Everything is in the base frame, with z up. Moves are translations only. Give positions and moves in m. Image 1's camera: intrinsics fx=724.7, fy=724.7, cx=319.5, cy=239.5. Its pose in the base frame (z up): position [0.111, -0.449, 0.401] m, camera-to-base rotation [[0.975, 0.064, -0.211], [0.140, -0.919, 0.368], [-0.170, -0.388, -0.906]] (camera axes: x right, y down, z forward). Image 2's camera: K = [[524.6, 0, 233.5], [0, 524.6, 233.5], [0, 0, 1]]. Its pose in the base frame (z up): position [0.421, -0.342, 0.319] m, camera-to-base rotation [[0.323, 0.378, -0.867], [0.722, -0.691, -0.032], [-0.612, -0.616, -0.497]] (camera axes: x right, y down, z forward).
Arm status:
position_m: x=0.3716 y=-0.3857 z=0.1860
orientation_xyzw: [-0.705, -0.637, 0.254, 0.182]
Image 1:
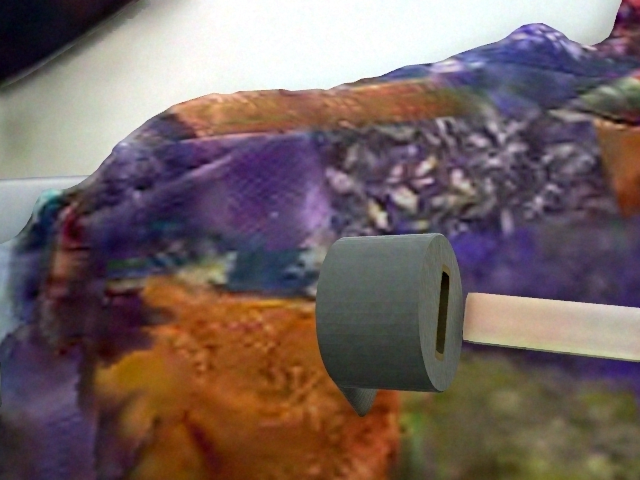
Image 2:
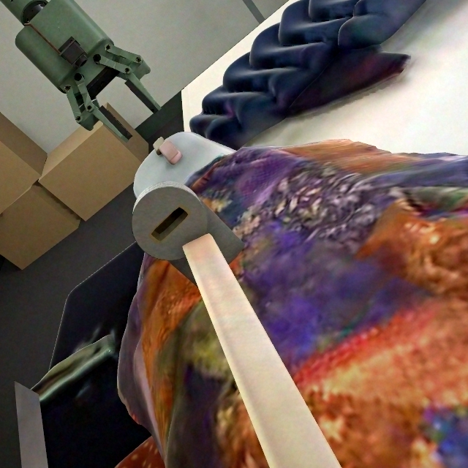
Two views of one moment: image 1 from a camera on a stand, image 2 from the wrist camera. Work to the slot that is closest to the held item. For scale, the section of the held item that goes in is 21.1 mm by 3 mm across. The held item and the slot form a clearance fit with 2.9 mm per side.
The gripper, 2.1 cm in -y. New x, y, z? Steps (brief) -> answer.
Now at x=0.3716 y=-0.3857 z=0.1860
Move by x=0.0000 y=-0.0210 z=0.0000
x: 0.3716 + 0.0000 = 0.3716
y: -0.3857 - 0.0210 = -0.4067
z: 0.1860 + 0.0000 = 0.1860
Answer: x=0.3716 y=-0.4067 z=0.1860
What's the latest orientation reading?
[-0.705, -0.637, 0.254, 0.182]
